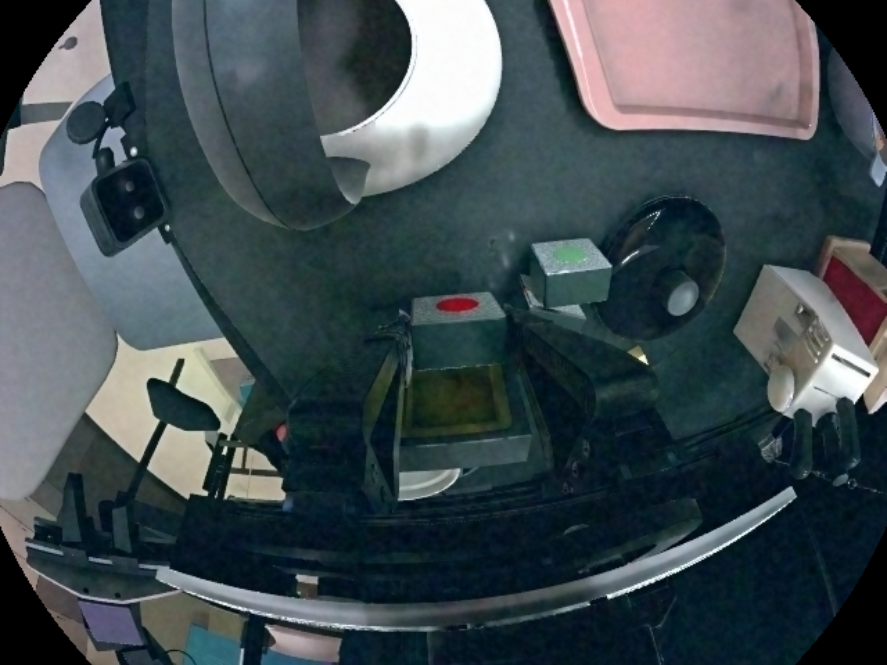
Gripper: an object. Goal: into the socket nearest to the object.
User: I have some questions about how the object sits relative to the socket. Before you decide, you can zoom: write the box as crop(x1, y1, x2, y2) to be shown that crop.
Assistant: crop(380, 270, 560, 450)
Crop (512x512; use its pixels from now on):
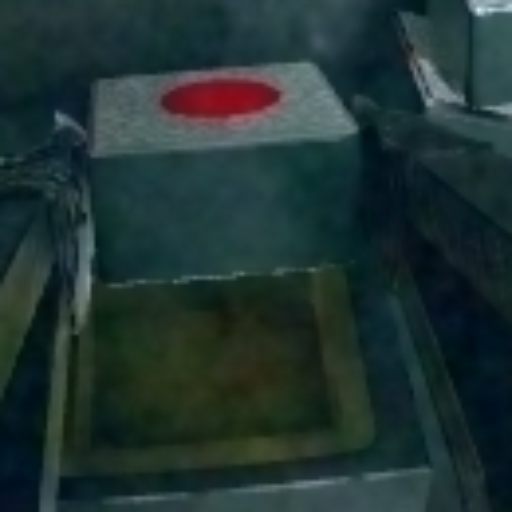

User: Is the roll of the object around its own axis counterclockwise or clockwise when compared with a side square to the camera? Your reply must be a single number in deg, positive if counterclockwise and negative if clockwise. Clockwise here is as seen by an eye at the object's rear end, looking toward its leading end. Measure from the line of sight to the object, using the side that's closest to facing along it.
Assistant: 5

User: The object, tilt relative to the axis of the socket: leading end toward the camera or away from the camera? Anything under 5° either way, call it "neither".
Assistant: toward

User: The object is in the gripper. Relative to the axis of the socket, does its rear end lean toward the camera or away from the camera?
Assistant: away

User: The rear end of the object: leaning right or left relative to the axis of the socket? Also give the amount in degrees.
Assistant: 3° right

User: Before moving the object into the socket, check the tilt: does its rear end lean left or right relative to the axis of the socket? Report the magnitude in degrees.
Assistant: 3° right

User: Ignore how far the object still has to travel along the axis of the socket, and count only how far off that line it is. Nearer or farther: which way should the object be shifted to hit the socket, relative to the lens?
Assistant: Nearer

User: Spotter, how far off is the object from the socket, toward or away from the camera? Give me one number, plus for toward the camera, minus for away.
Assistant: -11.1 mm
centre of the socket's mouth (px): [203, 342]
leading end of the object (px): [221, 231]
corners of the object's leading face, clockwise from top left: [102, 198], [317, 182], [366, 270], [98, 292]
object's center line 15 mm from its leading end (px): [217, 141]
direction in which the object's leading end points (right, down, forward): [0.06, 0.94, 0.34]
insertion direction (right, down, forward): [0.09, 0.77, 0.63]
